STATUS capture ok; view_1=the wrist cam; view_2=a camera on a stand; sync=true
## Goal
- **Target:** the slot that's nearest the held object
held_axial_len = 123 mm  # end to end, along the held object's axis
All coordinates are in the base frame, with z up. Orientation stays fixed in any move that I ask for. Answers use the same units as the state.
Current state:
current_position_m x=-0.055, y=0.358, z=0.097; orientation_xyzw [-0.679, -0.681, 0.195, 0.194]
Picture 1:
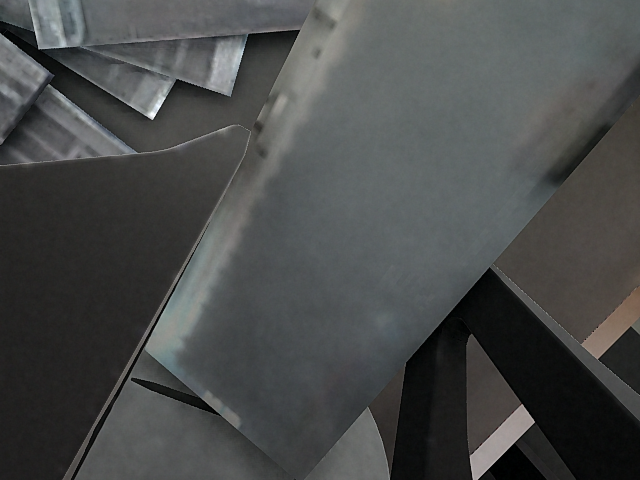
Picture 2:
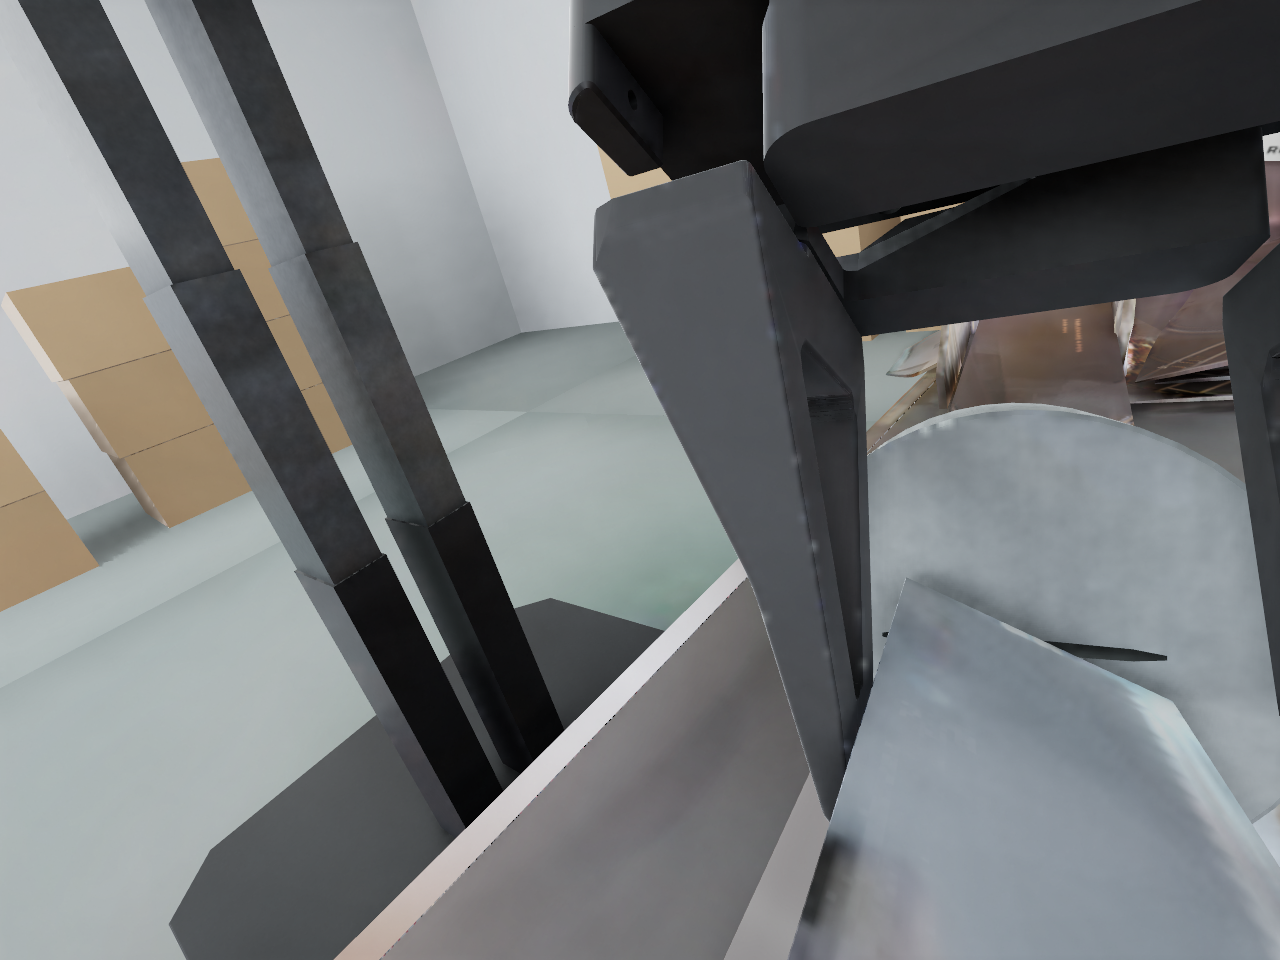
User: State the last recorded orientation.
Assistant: [-0.679, -0.681, 0.195, 0.194]

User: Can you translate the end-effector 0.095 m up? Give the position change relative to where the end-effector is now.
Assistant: x=0.000, y=0.000, z=0.095
